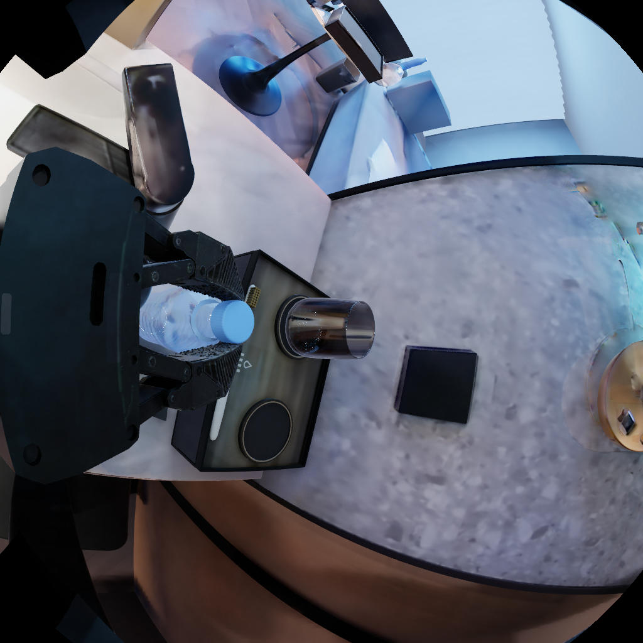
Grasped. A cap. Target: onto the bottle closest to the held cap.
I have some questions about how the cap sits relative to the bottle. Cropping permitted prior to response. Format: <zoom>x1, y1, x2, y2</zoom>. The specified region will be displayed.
<zoom>170, 260, 270, 360</zoom>
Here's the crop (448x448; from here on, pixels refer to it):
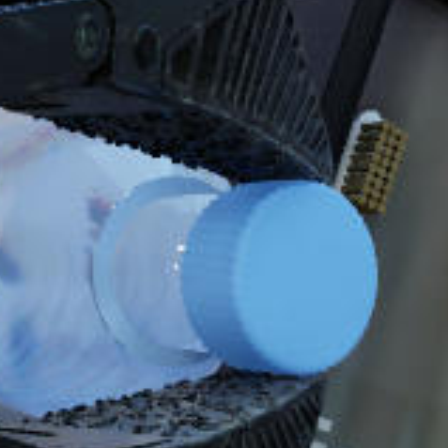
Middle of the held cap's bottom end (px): (255, 276)
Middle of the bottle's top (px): (208, 273)
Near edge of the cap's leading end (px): (179, 273)
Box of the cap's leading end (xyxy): [180, 182, 324, 370]
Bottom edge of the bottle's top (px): (205, 352)
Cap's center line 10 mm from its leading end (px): (294, 277)
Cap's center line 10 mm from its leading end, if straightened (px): (289, 278)
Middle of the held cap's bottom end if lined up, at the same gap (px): (219, 273)

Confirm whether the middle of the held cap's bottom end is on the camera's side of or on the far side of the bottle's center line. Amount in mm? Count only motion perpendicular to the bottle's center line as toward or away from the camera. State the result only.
Far side, 6.9 mm

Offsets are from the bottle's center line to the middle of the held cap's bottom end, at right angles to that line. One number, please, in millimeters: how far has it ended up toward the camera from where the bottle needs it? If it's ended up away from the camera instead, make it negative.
-6.9 mm

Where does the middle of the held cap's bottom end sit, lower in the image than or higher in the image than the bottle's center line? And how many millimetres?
Lower, 0.3 mm

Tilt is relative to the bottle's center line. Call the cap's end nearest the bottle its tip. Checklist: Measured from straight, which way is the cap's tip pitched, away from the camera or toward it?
The tip is pitched 6° toward the camera.

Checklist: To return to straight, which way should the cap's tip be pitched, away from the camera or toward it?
The tip should be pitched 6° away from the camera.
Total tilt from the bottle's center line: 6°
